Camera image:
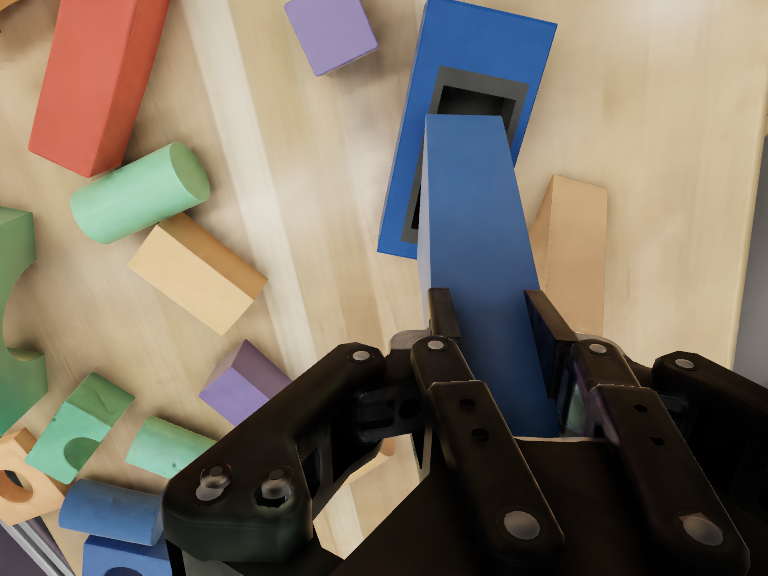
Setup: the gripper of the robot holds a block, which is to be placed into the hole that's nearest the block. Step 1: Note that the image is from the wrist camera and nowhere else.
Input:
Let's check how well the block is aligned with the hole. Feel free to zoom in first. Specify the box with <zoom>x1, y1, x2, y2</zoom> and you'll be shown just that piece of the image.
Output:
<zoom>230, 0, 640, 410</zoom>
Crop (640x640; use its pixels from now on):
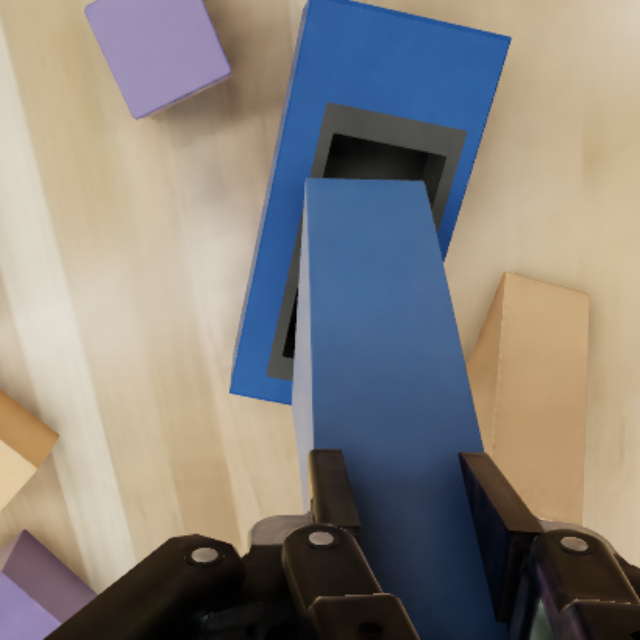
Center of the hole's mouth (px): (360, 261)
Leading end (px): (353, 301)
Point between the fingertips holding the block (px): (394, 490)
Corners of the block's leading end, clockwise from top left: (305, 176), (423, 180), (396, 413), (291, 409)
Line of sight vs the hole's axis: 13 degrees
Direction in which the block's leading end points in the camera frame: [0.02, -0.38, 0.92]

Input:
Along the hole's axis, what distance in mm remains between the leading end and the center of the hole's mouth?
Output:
Can't tell exactly when looking along the axis: probably 14 to 43 mm. A side view would settle it.
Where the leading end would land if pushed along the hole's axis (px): (345, 285)
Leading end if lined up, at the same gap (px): (369, 275)
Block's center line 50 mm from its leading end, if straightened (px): (374, 345)

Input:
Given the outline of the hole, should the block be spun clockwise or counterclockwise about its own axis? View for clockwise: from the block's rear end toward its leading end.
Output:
Clockwise

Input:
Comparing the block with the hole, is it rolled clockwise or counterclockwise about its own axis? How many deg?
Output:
Counterclockwise, 9 degrees

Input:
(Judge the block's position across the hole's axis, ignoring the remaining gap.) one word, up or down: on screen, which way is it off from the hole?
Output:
down

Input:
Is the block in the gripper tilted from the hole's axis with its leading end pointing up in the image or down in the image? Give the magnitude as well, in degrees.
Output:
Down, 1 degree
